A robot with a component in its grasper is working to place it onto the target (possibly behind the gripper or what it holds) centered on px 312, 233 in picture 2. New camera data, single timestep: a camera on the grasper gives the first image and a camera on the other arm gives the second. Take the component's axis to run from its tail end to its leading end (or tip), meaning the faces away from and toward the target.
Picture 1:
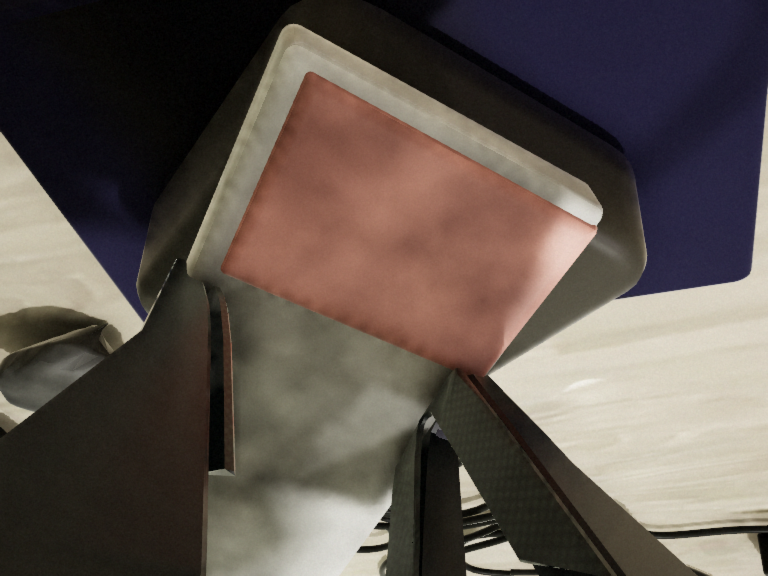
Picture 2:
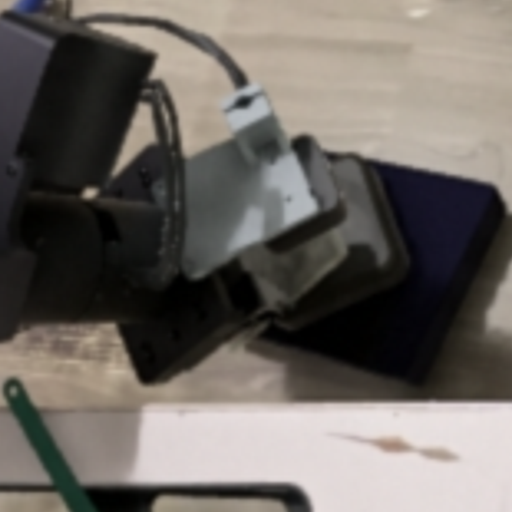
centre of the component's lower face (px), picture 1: (315, 361)
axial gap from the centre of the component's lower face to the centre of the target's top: 33.2 mm
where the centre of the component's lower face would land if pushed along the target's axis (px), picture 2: (293, 279)
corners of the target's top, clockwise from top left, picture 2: (231, 204), (358, 145), (400, 264), (268, 323)
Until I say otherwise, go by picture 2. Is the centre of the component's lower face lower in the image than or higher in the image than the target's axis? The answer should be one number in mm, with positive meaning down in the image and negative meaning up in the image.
+27.3
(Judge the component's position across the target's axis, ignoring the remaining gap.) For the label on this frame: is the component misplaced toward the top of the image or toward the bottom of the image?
Bottom
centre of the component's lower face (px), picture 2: (272, 266)
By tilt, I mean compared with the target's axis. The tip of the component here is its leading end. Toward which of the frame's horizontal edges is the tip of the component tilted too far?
Toward the top edge
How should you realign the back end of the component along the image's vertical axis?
Tilt it up
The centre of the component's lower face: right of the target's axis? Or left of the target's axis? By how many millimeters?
10.6 mm left
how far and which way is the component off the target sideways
10.6 mm left
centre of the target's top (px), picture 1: (377, 293)
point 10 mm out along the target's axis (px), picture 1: (373, 334)
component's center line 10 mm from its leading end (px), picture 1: (318, 400)
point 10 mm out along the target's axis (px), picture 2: (307, 228)
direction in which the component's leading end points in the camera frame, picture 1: [-0.10, -0.54, 0.84]
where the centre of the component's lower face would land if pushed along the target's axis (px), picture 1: (335, 203)
